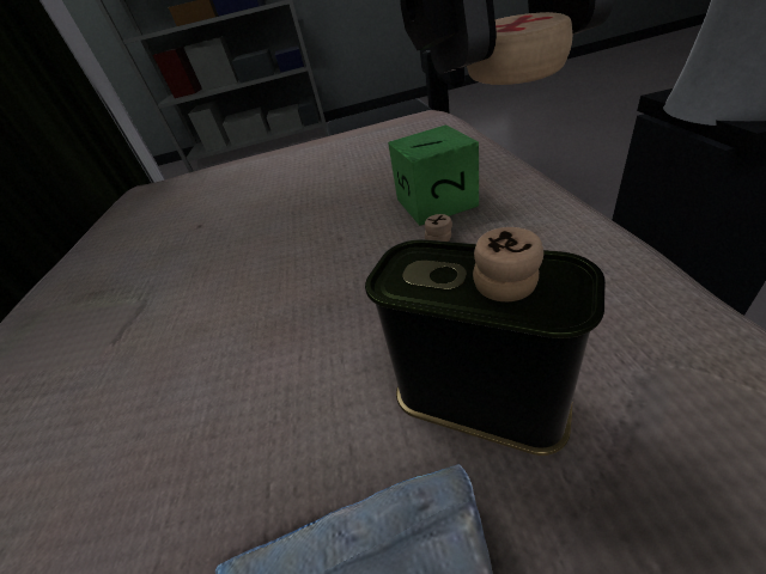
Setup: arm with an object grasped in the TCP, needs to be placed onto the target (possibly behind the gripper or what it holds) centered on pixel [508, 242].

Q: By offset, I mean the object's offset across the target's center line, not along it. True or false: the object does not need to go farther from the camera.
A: False

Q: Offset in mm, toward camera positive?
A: 6.8 mm

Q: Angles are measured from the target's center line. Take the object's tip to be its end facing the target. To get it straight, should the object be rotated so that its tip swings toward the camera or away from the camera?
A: Toward the camera

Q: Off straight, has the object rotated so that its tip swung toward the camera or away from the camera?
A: Away from the camera

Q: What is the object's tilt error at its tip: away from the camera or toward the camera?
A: The tip is off by 3.7° away from the camera.

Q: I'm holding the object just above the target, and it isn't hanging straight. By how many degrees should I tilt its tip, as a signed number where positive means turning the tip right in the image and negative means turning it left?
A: 2.0°
